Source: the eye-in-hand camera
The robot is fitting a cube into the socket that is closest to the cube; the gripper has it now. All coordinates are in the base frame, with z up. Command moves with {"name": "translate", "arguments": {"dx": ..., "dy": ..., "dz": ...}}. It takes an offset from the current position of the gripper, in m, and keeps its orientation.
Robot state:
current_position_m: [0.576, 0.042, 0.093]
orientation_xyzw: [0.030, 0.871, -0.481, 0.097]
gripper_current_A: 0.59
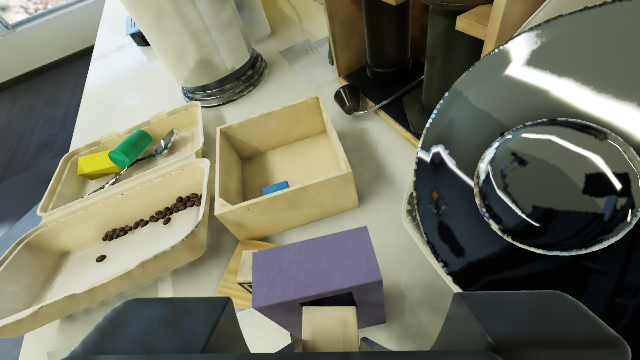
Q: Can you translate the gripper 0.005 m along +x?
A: {"name": "translate", "arguments": {"dx": 0.005, "dy": 0.000, "dz": 0.000}}
